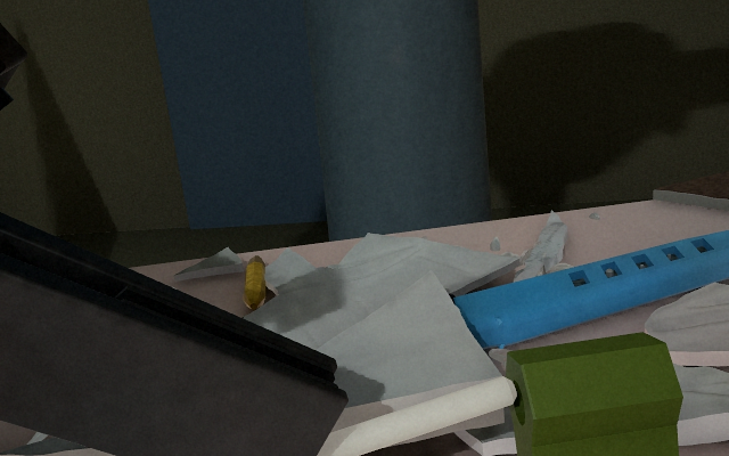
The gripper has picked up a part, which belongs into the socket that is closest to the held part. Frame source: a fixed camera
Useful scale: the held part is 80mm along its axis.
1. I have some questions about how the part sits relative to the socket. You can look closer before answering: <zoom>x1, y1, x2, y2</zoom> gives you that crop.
<zoom>380, 266, 570, 456</zoom>
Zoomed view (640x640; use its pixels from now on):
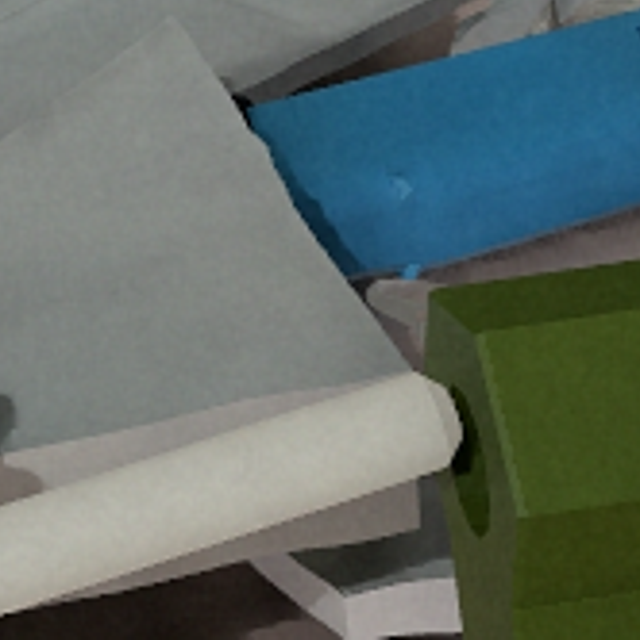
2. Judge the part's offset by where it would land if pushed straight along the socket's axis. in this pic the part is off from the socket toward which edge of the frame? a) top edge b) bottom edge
a
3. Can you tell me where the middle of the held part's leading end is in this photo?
(450, 412)
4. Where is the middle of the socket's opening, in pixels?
(466, 461)
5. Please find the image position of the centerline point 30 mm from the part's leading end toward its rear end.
(47, 545)
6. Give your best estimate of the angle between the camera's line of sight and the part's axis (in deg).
78 degrees
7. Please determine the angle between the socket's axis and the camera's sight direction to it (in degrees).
77 degrees
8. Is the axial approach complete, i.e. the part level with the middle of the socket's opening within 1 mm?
Yes
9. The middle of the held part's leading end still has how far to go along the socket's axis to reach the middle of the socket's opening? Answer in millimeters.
0.6 mm
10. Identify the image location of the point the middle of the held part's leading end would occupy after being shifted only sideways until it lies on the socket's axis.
(458, 462)
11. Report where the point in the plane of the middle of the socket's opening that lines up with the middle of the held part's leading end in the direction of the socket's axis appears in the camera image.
(458, 411)
